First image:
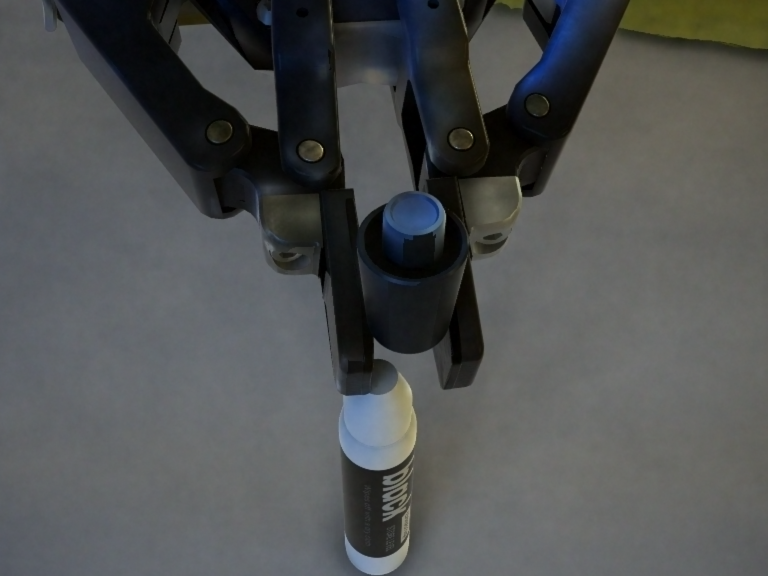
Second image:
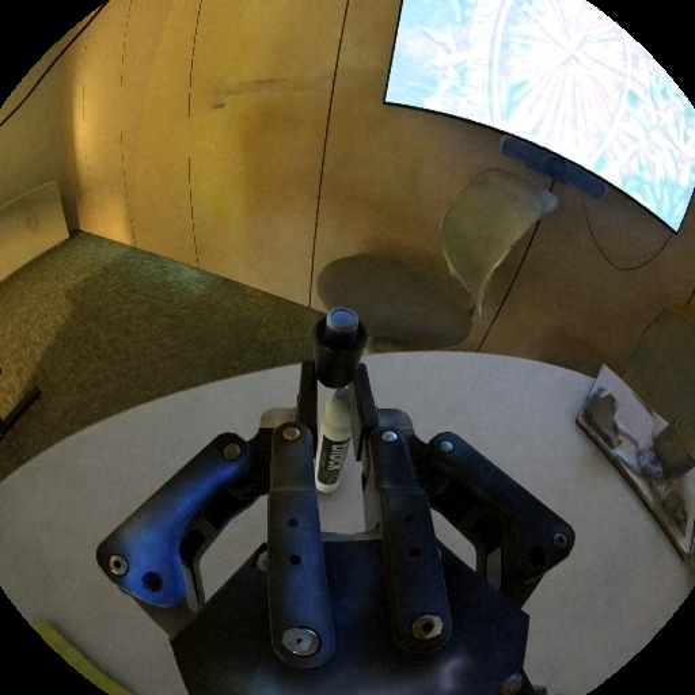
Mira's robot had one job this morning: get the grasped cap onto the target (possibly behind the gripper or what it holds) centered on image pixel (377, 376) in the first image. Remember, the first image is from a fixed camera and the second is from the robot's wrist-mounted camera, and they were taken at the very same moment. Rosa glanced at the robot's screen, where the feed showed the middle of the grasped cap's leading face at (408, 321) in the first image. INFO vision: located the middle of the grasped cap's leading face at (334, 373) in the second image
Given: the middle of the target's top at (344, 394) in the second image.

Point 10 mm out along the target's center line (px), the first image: (378, 353)
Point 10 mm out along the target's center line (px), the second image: (347, 379)
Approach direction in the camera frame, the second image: [-0.13, 0.73, 0.67]
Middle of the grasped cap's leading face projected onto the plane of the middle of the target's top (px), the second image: (331, 398)
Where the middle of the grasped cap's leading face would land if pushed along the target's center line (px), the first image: (405, 361)
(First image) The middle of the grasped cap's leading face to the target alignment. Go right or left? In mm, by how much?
Left, 5.5 mm
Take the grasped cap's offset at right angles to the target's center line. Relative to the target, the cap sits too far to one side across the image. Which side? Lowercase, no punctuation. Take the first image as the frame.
right
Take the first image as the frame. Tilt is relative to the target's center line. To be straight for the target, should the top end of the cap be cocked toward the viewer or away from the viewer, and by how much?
Toward the viewer, 6°
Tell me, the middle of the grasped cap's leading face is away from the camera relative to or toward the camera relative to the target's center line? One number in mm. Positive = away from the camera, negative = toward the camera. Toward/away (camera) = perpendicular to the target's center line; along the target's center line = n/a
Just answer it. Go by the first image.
+3.5
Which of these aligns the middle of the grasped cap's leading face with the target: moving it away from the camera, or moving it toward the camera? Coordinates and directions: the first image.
Toward
